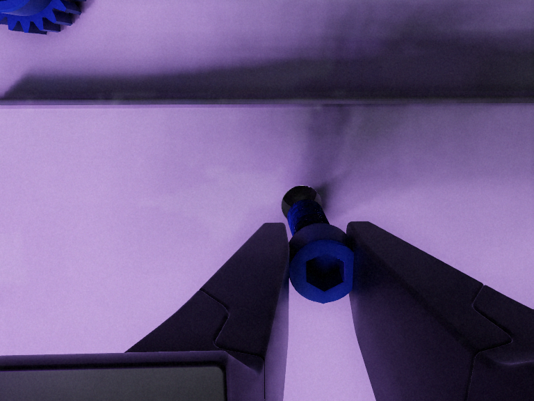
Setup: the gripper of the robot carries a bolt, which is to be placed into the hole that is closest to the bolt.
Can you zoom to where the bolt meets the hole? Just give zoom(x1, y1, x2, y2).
zoom(220, 150, 370, 300)
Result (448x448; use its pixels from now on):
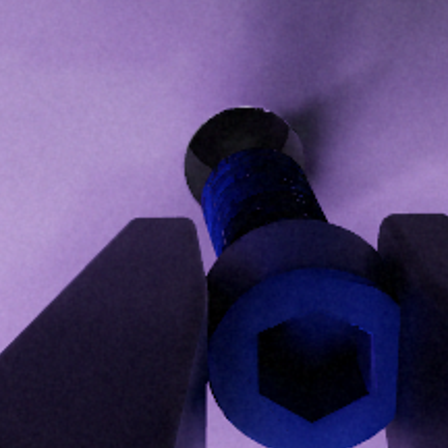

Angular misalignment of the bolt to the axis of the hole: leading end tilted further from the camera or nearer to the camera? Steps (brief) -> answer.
If it were straight, the bolt would be seen about 16° from end-on
It's seen about 22° from end-on
Its tail end leans 22 - 16 = 6° further from the camera, so its leading end points nearer to the camera
Answer: nearer

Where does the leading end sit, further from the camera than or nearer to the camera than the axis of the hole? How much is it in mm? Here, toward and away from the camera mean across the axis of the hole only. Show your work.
Leading end at (255, 196), hole at (244, 165)
Gap along the axis ≈ 1.2 mm
Pushed straight in, it lands at (254, 192)
Its miss has a component of 27.6 px further from the camera
Scale that way ≈ 12.64 px/mm
Offset = 27.6 / 12.64 = 2.2 mm
Answer: further, 2.2 mm

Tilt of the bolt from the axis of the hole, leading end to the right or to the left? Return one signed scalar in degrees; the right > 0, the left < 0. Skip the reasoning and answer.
-1

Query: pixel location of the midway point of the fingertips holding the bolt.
(265, 294)

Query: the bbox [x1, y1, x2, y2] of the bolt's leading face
[200, 144, 310, 247]

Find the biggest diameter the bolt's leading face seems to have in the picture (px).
110 px

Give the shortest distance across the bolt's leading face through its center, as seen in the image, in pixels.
102 px
